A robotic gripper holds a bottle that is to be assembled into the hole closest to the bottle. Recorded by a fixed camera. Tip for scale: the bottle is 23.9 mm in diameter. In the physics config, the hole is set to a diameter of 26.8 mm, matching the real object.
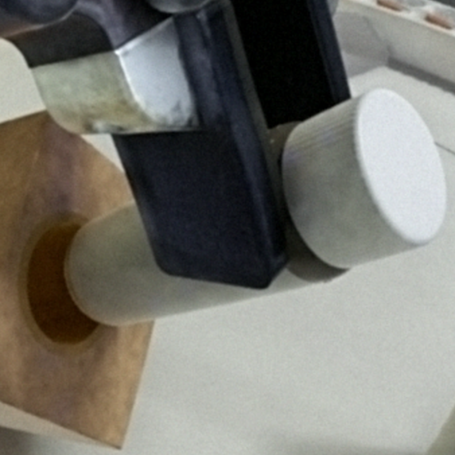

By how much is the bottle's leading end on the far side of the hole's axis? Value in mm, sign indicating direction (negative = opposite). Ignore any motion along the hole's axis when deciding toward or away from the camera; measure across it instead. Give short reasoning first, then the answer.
Leading end at (109, 272), hole at (70, 284)
Gap along the axis ≈ 6.2 mm
Pushed straight in, it lands at (87, 273)
Its miss has a component of 17.5 px further from the camera
Scale that way ≈ 2.96 px/mm
Offset = 17.5 / 2.96 = 5.9 mm
So: 5.9

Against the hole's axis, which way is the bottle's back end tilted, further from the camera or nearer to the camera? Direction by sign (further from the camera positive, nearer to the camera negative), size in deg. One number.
-20

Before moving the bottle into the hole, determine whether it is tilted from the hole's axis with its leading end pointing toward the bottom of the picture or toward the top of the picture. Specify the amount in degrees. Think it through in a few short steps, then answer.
Leading end at (109, 272)
50 mm back along its center line: (267, 217)
If it were straight, that would be at (326, 261)
The difference has a component of 44.3 px toward the top of the picture
At about 6.11 px/mm, that's 44.3 / 6.11 = 7.3 mm
Its back end leans asin(7.3 / 50) = 8° that way, so its leading end points toward the bottom of the picture
So: 8° down

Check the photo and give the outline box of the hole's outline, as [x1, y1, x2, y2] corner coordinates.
[26, 223, 108, 345]

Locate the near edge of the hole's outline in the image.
(26, 285)

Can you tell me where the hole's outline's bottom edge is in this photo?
(71, 345)

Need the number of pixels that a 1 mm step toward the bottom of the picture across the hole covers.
4.6
